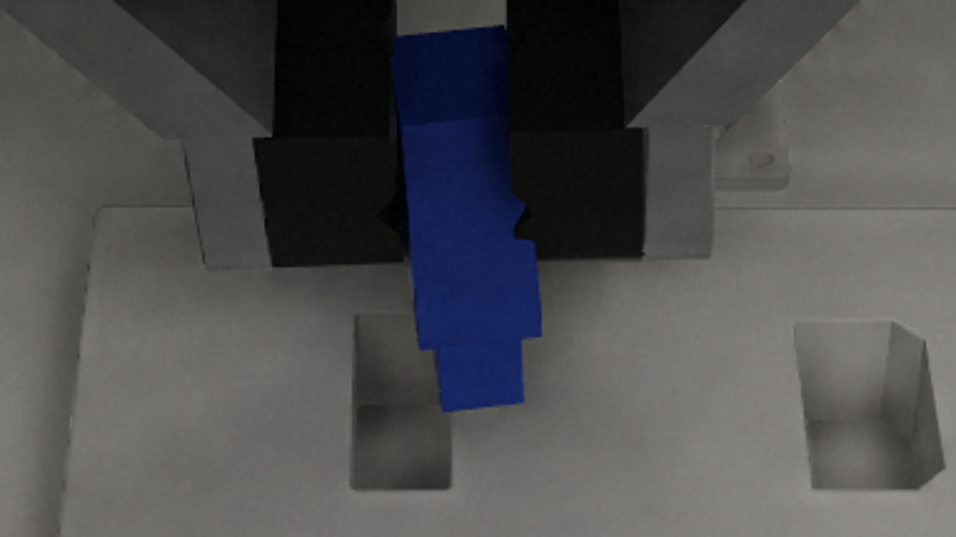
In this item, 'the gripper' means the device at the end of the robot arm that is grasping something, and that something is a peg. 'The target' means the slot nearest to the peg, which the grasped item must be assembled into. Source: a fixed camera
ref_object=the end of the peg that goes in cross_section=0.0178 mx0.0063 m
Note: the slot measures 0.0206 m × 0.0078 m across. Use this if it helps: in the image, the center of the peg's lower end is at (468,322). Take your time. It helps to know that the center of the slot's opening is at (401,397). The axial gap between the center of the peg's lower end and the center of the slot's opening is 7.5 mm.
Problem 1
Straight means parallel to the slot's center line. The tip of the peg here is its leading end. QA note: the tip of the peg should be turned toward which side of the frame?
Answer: Left
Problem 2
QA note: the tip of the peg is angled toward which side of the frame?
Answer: Right
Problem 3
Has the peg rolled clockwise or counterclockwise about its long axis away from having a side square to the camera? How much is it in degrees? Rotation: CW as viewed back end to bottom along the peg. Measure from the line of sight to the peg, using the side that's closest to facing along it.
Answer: Counterclockwise, 4°
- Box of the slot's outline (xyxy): [349, 311, 451, 489]
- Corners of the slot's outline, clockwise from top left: (354,311), (450,311), (451,489), (349,489)
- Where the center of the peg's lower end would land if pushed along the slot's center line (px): (468,394)
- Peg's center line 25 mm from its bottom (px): (454,86)
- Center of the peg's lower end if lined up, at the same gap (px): (400,326)
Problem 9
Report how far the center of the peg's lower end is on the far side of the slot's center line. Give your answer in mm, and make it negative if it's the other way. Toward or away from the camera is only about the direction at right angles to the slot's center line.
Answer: 0
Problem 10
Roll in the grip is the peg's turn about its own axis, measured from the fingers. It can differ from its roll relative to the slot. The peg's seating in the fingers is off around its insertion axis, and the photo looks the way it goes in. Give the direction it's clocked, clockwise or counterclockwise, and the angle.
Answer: counterclockwise, 7°
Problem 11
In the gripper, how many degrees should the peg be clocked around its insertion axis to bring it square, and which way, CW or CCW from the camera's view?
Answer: 7° CW
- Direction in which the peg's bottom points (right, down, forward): [-0.01, 0.65, 0.76]
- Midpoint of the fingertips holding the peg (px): (460,206)
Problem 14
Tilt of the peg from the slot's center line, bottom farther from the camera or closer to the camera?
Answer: Farther
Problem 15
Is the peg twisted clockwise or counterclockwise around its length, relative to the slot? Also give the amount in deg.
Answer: Counterclockwise, 6°
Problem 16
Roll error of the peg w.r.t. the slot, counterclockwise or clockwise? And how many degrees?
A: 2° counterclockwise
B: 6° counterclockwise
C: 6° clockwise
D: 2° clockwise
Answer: B
